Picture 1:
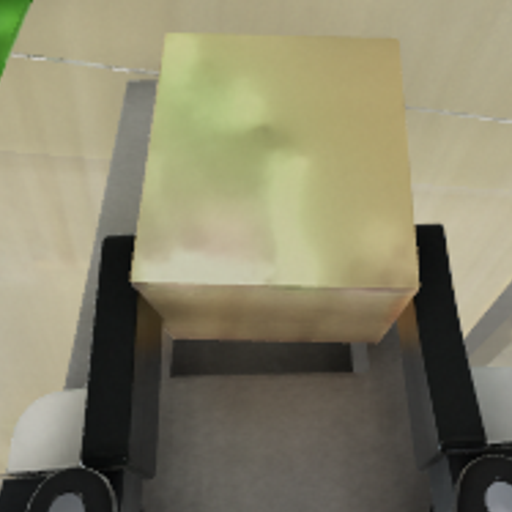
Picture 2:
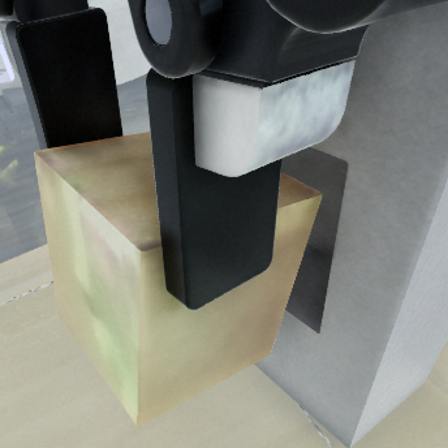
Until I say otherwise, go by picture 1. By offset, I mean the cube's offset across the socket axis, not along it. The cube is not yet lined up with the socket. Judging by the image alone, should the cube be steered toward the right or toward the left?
Toward the left
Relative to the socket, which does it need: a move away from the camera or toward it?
toward
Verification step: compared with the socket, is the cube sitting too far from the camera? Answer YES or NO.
YES
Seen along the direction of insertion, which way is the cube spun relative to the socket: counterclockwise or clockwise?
It's spun clockwise.
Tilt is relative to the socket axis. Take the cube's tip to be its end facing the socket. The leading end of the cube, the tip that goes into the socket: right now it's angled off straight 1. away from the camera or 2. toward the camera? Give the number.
1
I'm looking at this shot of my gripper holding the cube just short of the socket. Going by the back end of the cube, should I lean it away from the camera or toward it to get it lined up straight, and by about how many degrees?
Away from the camera, 13°
